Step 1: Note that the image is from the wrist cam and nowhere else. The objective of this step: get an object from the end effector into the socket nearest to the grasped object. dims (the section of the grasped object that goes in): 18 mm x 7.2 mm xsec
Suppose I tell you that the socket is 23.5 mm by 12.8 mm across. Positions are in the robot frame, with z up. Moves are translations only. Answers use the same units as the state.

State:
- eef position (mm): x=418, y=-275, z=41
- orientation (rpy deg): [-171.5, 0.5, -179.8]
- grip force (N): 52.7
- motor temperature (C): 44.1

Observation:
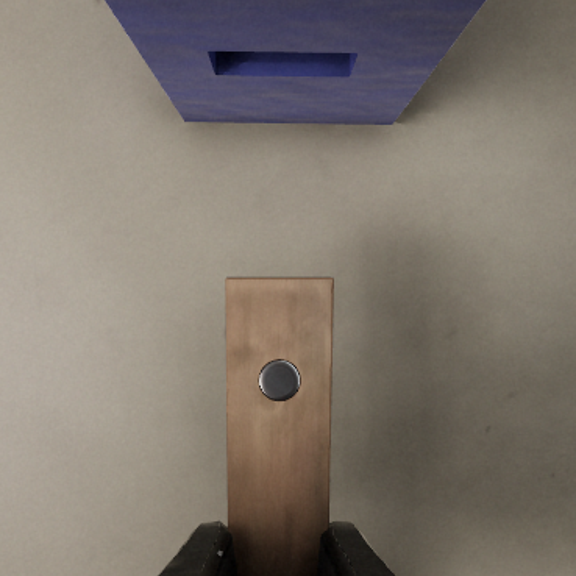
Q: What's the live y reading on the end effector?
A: -275 mm
